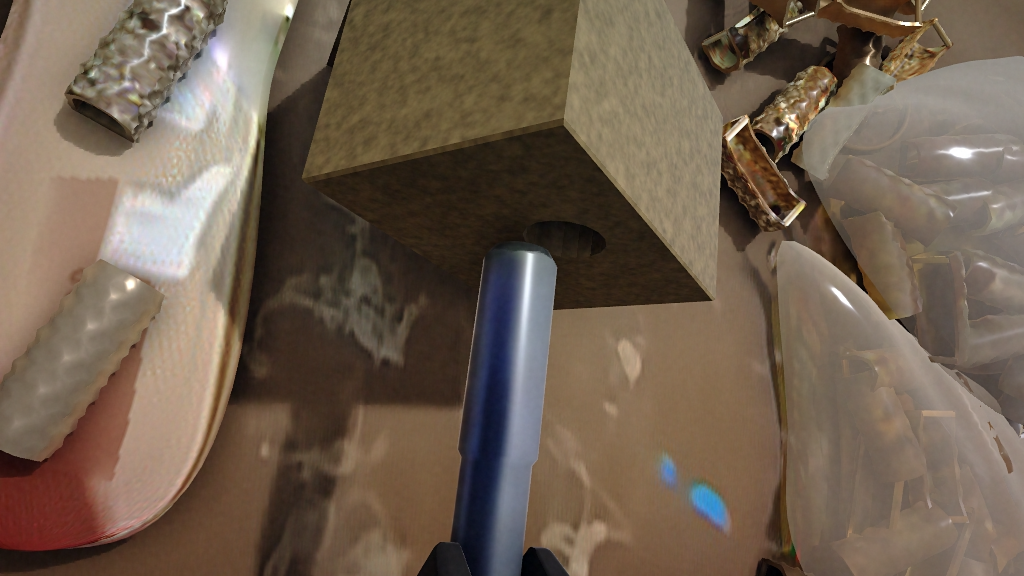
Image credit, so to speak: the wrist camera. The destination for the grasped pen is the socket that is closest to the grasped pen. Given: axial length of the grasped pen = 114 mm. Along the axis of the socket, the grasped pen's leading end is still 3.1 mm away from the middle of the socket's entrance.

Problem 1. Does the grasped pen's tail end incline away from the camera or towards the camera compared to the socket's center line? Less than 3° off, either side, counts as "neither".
Away

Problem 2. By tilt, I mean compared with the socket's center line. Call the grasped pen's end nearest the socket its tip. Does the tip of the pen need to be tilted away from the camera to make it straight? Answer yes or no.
yes

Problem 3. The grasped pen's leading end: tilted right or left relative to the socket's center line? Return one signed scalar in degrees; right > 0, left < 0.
-1

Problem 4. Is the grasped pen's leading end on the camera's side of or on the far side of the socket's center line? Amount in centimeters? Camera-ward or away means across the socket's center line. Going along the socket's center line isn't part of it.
0.04 cm to the camera's side

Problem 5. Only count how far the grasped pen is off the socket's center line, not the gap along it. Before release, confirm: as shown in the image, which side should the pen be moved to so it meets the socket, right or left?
Right

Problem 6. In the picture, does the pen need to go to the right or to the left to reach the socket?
It needs to go to the right.
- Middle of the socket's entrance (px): x=564, y=240
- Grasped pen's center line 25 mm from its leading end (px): x=504, y=395
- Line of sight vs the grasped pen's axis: 73°
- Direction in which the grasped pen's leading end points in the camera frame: [0.12, -0.96, 0.23]
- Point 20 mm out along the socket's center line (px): x=550, y=350
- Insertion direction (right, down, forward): [0.14, -0.93, 0.34]
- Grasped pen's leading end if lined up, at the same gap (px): x=562, y=256
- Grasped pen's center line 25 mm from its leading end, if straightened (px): x=500, y=392
